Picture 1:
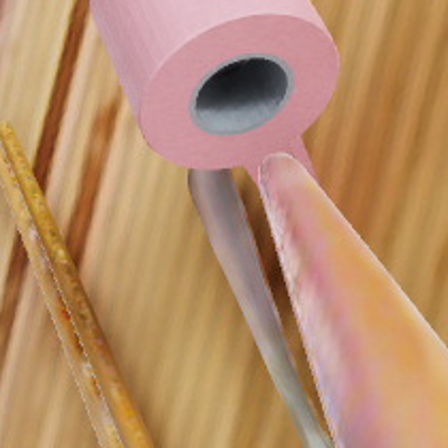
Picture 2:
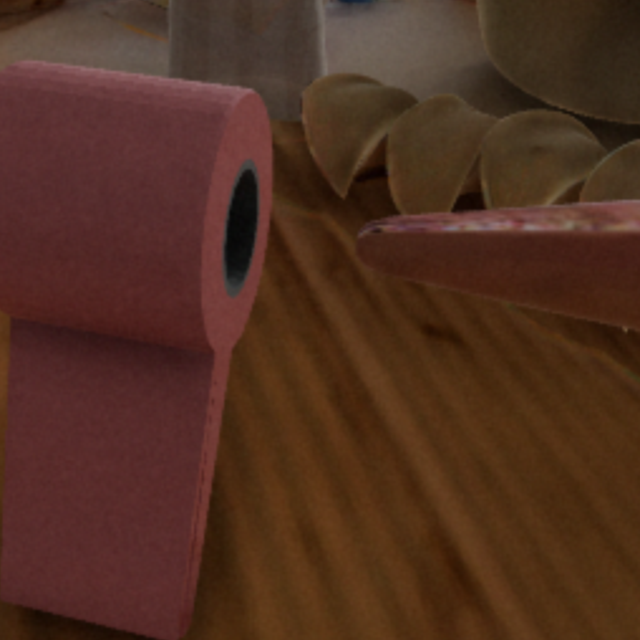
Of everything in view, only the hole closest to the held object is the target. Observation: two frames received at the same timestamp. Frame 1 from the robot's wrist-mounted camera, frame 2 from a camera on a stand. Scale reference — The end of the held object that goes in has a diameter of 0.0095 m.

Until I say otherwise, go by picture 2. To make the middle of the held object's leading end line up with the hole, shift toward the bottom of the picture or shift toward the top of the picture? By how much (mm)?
0.6 mm down
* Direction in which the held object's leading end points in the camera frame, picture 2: [-0.99, -0.10, 0.12]
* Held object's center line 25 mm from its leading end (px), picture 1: (332, 279)
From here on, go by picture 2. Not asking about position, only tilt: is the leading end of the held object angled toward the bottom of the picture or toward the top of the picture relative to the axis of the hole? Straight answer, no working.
Down
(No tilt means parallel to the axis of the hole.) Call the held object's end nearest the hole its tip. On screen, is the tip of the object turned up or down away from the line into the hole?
down
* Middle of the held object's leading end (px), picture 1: (272, 161)
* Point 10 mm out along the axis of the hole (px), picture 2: (317, 242)
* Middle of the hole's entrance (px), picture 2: (242, 230)
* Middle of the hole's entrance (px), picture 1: (241, 95)
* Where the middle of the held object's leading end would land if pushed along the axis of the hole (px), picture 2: (242, 225)
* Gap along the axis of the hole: 15.1 mm
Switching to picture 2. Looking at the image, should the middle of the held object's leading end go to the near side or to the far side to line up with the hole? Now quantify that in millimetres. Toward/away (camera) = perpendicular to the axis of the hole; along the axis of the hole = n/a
0.3 mm to the far side
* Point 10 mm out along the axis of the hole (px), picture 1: (263, 138)
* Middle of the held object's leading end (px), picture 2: (356, 244)
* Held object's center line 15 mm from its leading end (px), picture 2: (477, 253)
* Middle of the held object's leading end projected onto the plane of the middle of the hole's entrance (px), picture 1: (238, 93)
